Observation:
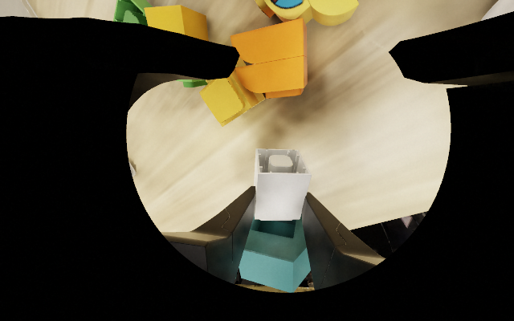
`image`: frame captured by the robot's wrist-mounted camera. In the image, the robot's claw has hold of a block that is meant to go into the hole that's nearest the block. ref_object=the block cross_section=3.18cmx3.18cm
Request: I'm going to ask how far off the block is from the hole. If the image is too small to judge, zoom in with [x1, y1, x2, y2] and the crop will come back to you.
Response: [190, 140, 310, 260]
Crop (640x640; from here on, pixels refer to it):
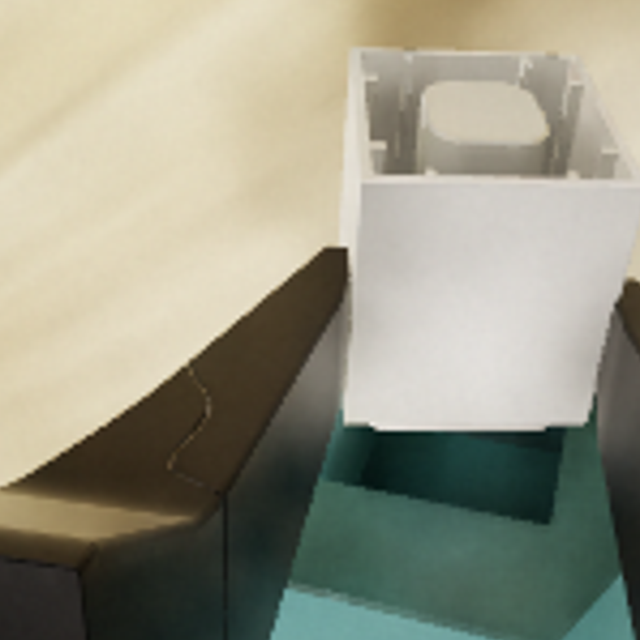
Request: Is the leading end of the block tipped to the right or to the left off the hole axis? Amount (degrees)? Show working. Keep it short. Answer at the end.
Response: Leading end at [447, 359]
30 mm back along its center line: [471, 194]
If it were straight, that would be at [438, 187]
The difference has a component of 33.0 px to the right
At about 7.69 px/mm, that's 33.0 / 7.69 = 4.3 mm
Its tail end leans asin(4.3 / 30) = 8° that way, so its leading end points to the left
Answer: left, 8°
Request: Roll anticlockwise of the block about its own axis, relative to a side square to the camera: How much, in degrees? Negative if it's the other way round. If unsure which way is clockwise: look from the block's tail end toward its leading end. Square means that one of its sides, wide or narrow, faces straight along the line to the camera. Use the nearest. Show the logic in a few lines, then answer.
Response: Across its leading end, its midline runs from [357, 358] to [536, 360]
Square to the camera, that would run from [358, 343] to [538, 375]
So it's rolled about 13° anticlockwise
Answer: +13
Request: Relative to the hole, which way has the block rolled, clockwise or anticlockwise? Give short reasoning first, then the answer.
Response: Across its leading end, its midline runs from [357, 358] to [536, 360]
Matched to the hole, that would run from [361, 336] to [537, 384]
So it's rolled about 20° anticlockwise
Answer: anticlockwise
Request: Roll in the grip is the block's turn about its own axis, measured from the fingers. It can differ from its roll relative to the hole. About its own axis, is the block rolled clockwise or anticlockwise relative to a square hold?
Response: anticlockwise
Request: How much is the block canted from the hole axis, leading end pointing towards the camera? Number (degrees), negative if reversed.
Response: -3
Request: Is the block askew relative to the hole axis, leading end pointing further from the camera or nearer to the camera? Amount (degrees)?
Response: further, 3°
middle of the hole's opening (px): [447, 405]
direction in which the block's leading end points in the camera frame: [-0.05, 0.86, 0.51]
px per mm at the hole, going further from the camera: 4.9
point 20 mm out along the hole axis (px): [441, 301]
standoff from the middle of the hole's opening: 8.9 mm
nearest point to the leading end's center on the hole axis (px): [445, 360]
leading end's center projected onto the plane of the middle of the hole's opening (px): [450, 404]
